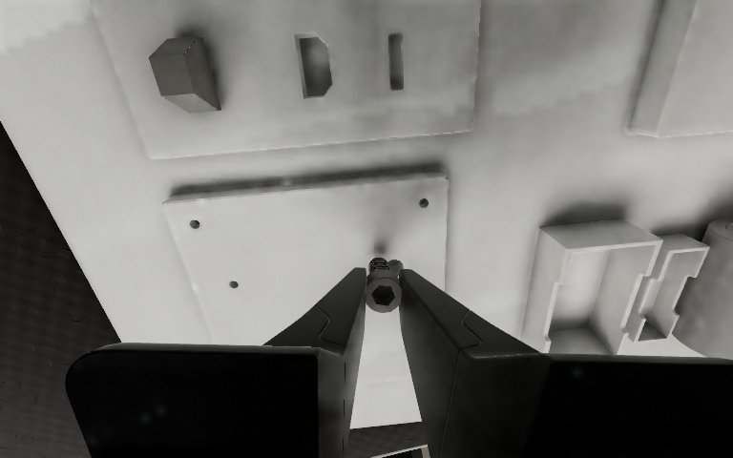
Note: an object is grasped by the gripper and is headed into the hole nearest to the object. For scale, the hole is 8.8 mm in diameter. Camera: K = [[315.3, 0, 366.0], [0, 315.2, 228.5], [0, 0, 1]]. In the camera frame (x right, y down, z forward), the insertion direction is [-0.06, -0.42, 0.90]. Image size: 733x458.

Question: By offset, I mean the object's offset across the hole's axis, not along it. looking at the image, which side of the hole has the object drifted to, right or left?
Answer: left
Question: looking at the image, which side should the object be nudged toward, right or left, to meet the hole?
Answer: right
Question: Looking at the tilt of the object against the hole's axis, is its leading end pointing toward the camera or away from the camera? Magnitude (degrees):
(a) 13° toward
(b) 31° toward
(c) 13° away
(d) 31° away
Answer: c
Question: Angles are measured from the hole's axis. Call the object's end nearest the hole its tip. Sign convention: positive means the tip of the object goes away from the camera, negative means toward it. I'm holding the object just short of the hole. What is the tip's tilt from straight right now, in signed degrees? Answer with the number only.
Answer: 13
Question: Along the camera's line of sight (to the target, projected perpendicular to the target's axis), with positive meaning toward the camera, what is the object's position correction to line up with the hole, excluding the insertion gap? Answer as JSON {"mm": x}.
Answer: {"mm": -6.3}
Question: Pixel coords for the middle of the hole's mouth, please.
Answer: (393, 268)
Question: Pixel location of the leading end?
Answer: (378, 266)
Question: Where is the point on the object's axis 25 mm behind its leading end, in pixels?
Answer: (382, 291)
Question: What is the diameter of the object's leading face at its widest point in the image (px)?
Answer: 20 px
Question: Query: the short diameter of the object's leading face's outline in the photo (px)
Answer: 19 px
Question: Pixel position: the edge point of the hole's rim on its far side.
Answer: (395, 277)
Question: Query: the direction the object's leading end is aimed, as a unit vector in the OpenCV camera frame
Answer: [-0.02, -0.22, 0.98]
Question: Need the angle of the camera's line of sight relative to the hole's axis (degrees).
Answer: 33°
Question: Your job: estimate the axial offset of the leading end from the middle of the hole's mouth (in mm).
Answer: 5.5 mm
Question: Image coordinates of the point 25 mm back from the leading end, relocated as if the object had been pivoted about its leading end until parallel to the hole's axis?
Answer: (385, 305)
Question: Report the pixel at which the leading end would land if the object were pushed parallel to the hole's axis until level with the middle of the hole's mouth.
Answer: (377, 259)
